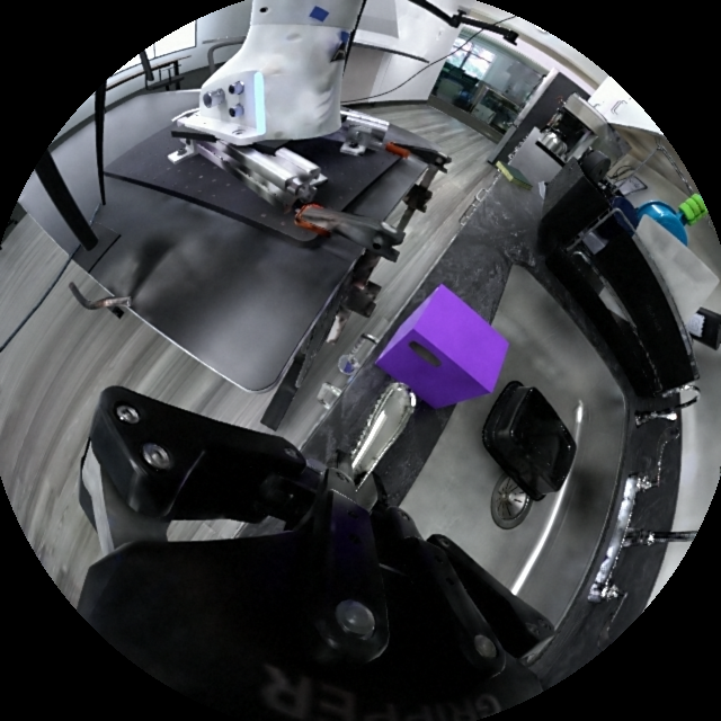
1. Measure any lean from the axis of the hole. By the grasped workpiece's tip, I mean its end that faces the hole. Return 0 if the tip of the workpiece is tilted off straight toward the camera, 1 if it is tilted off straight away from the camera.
1
